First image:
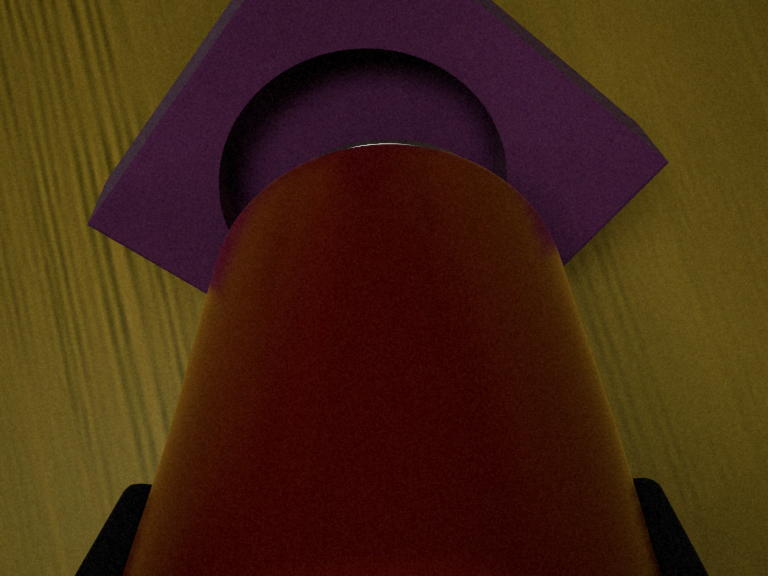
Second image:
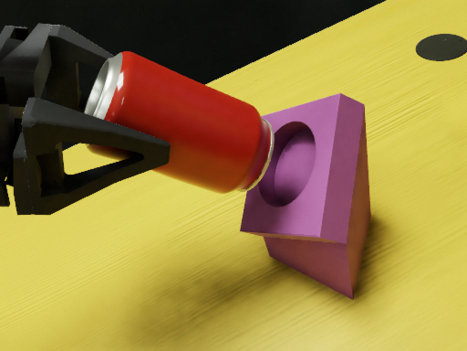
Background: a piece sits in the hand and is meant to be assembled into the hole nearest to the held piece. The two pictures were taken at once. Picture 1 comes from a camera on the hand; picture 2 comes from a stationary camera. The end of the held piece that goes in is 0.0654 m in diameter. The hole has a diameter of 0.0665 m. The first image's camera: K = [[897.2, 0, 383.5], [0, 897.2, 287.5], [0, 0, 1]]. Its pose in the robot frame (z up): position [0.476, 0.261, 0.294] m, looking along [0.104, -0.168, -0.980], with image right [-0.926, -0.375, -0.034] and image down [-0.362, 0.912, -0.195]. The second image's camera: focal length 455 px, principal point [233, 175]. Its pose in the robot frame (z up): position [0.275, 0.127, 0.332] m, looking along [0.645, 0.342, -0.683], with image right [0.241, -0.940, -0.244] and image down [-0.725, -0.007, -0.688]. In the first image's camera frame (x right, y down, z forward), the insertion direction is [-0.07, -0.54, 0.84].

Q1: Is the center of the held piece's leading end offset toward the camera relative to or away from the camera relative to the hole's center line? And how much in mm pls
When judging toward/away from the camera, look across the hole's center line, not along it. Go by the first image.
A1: away, 0.7 mm

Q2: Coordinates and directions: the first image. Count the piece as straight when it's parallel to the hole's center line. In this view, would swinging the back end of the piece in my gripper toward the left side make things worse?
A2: Yes

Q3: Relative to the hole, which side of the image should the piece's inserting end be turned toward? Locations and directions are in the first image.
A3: Left

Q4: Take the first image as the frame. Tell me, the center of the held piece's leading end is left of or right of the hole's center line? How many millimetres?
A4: right, 3.0 mm

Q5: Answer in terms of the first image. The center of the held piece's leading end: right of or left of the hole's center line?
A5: right
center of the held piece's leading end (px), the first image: [387, 259]
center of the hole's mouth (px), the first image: [364, 190]
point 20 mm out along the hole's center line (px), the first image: [369, 232]
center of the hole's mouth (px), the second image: [284, 163]
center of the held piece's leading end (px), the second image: [252, 155]
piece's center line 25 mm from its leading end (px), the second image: [222, 144]
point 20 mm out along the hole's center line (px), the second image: [263, 156]
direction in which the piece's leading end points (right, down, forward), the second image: [0.84, 0.29, 0.45]
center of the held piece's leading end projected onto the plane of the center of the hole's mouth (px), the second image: [285, 166]
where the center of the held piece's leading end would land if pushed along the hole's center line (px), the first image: [377, 191]

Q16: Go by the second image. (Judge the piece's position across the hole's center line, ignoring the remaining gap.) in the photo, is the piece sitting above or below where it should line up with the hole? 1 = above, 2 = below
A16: 2

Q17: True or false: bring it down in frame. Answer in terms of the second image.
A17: False
